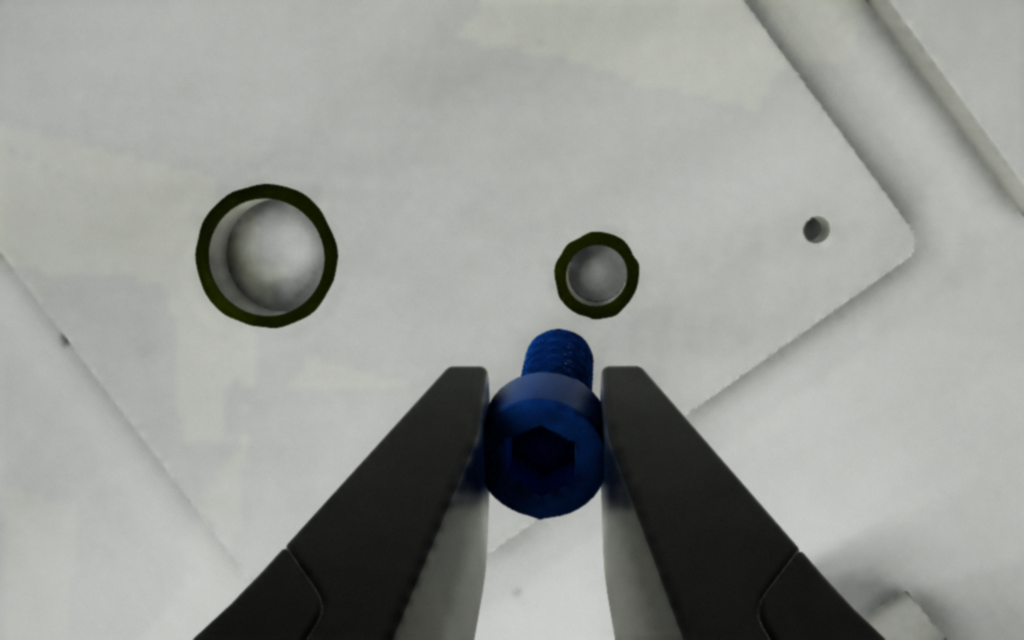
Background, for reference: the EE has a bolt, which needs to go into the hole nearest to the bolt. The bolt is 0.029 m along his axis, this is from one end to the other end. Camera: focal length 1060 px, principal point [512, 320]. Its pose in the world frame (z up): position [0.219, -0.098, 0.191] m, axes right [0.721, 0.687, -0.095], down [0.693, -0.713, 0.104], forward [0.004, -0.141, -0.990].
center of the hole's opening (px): [596, 275]
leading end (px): [559, 359]
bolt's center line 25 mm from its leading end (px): [544, 447]
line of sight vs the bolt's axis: 21 degrees
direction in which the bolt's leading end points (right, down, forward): [0.10, -0.32, 0.94]
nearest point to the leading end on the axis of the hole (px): [593, 289]
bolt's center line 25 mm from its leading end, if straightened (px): [546, 395]
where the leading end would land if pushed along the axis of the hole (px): [568, 333]
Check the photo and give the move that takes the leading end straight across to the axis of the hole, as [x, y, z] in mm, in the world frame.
[-3.0, 8.9, 0.0]
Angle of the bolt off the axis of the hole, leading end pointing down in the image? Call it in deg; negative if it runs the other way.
-12
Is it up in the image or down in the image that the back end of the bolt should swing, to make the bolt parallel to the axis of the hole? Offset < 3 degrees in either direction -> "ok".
up
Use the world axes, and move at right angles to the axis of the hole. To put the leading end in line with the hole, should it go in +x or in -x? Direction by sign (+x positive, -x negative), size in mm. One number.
-3
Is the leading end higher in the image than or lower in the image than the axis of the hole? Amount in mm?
lower, 9 mm
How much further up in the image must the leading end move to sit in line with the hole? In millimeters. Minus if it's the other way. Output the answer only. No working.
9
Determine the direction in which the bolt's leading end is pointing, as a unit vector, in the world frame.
[-0.14, 0.16, -0.98]
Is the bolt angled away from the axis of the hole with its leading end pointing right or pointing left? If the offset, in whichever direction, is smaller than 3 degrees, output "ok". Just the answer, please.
ok
